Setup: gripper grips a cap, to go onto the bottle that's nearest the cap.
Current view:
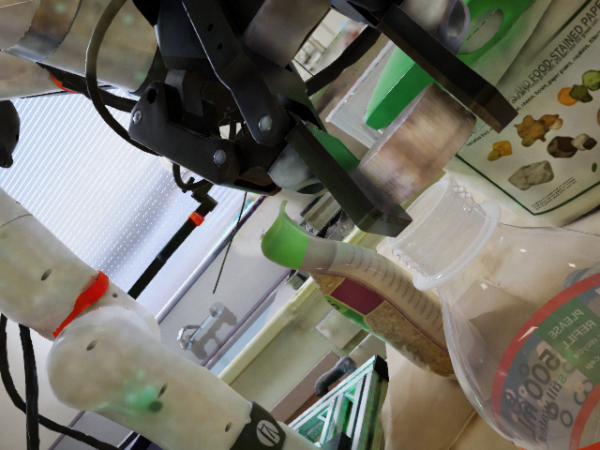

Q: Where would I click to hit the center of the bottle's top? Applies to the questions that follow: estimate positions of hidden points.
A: [416, 211]
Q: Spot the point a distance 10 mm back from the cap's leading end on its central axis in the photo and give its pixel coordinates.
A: [406, 137]
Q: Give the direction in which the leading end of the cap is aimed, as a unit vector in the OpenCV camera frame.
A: [0.76, 0.64, 0.07]
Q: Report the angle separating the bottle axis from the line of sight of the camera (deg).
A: 76.6
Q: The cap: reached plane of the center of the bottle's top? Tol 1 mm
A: no
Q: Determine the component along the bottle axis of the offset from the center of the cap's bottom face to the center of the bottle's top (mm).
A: 6
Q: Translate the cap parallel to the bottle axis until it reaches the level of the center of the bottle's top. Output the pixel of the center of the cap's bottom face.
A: [451, 176]
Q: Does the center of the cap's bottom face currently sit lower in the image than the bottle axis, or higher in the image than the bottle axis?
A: higher
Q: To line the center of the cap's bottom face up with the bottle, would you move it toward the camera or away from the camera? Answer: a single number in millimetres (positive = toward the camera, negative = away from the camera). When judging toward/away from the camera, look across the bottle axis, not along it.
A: -2
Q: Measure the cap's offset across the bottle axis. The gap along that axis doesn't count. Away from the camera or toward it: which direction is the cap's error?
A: Toward the camera.
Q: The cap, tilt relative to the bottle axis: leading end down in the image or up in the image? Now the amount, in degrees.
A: 0.0°
